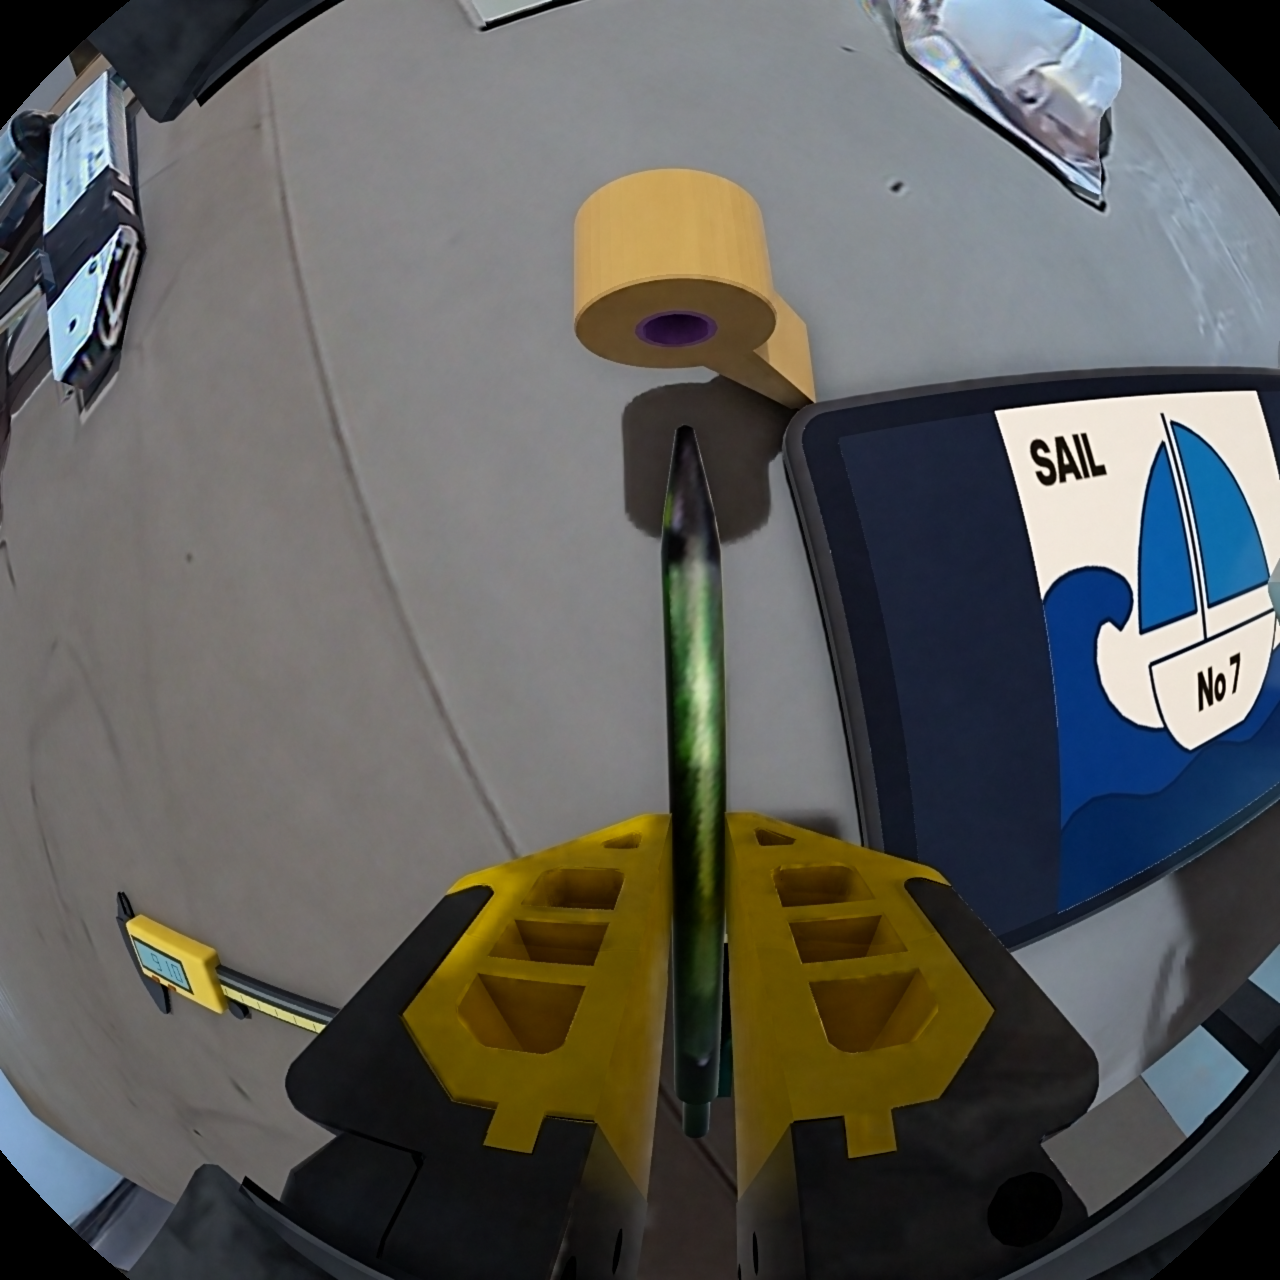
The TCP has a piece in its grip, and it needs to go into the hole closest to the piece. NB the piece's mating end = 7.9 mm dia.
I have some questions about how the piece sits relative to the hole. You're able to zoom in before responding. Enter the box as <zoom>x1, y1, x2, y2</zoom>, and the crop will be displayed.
<zoom>430, 220, 870, 660</zoom>
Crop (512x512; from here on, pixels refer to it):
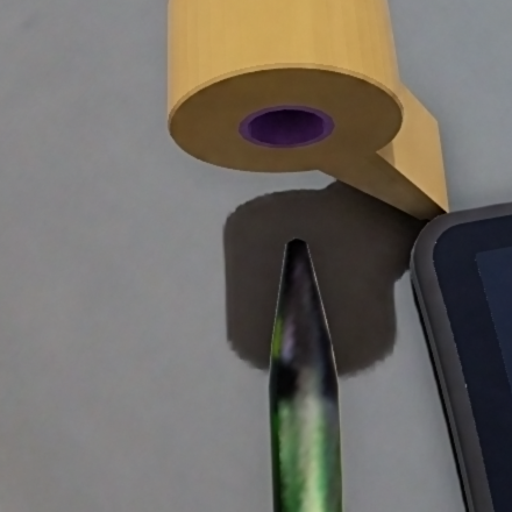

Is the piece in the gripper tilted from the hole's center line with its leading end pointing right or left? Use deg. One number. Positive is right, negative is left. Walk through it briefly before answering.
Leading end at (295, 236)
30 mm back along its center line: (306, 453)
If it were straight, that would be at (305, 453)
The difference has a component of 0.6 px right
At about 7.45 px/mm, that's 0.6 / 7.45 = 0.1 mm
Its back end leans asin(0.1 / 30) = 0° that way
Answer: 0

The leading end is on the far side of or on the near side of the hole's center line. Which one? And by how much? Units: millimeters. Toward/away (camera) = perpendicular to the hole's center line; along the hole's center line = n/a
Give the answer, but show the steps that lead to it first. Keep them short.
Leading end at (295, 236), hole at (286, 128)
Gap along the axis ≈ 19.0 mm
Pushed straight in, it lands at (288, 118)
Its miss has a component of 9.5 px to the near side
Scale that way ≈ 3.05 px/mm
Offset = 9.5 / 3.05 = 3.1 mm
Answer: 3.1 mm to the near side

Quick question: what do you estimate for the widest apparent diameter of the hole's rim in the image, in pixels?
78

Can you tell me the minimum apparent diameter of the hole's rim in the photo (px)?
35

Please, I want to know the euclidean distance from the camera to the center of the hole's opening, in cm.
10.3 cm

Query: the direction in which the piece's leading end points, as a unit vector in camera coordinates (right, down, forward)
[-0.04, -1.00, -0.06]

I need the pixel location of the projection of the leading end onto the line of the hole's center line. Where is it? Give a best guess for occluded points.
(293, 243)
